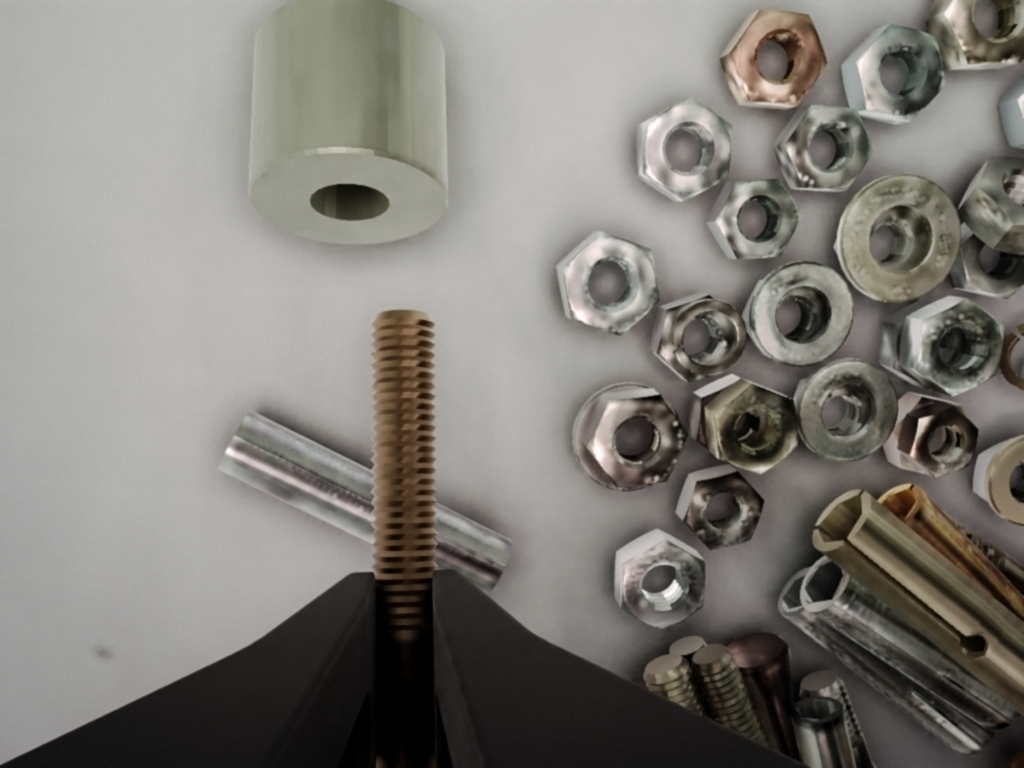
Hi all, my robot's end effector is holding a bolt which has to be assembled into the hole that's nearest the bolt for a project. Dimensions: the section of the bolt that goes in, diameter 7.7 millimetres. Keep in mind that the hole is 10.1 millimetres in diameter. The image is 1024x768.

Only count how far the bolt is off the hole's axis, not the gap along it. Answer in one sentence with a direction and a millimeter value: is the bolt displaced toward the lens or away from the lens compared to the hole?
It is displaced 3.4 mm toward the lens.

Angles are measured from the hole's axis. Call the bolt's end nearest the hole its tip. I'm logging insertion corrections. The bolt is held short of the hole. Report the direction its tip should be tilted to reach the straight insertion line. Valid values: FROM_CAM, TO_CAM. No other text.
FROM_CAM

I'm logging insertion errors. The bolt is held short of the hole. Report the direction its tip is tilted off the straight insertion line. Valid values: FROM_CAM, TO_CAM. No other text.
TO_CAM

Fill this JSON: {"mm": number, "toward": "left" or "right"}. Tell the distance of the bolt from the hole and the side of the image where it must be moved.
{"mm": 6.5, "toward": "left"}
